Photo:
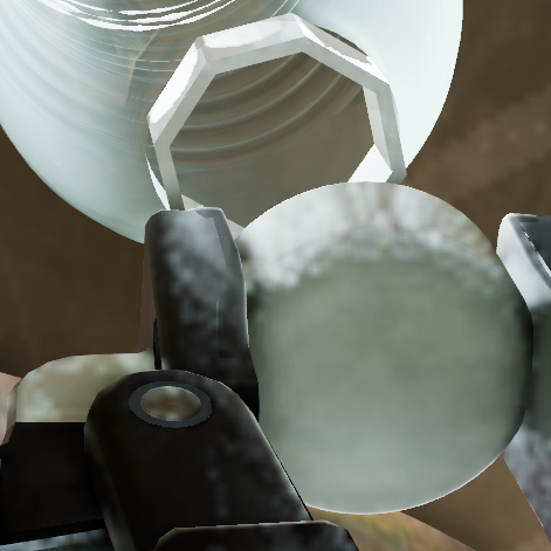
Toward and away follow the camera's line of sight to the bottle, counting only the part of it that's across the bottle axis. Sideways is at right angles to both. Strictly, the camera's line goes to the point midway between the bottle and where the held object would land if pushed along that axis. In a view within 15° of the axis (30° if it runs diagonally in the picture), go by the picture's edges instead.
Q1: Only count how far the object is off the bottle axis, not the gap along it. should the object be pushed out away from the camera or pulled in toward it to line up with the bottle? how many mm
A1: pulled in toward the camera, 15.5 mm

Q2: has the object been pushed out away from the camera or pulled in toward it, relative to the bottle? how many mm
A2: pushed out away from the camera, 15.5 mm

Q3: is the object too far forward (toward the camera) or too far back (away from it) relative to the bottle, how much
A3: too far back, 15.5 mm
